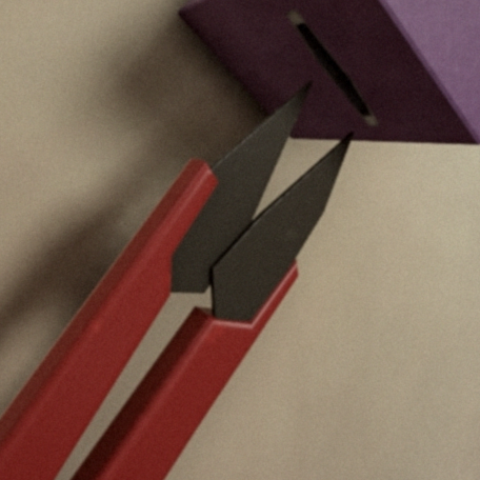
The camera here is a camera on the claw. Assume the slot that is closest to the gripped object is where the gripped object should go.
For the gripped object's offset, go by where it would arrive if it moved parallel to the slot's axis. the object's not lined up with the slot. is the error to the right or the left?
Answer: to the right
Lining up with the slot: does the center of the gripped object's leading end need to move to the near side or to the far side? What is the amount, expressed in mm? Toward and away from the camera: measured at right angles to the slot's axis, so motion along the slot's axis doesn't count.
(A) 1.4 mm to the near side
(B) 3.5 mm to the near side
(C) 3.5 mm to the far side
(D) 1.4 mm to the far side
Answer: B
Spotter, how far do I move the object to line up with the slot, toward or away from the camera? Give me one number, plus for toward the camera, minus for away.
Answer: +3.5 mm
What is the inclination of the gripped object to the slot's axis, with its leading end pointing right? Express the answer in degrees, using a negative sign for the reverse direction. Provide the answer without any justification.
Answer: 1
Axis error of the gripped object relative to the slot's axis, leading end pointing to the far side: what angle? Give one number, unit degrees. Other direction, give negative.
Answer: 0
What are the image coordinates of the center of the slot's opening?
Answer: [335, 72]
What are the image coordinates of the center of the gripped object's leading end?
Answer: [332, 107]
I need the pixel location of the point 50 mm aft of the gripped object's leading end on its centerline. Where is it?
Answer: [125, 407]
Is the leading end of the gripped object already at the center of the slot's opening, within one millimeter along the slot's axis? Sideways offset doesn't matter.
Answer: No
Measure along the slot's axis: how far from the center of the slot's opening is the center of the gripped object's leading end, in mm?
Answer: 3.7 mm
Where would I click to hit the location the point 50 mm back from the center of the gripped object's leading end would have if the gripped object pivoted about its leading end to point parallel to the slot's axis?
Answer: [129, 409]
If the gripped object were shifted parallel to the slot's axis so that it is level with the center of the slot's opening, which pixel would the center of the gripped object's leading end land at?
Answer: [343, 91]
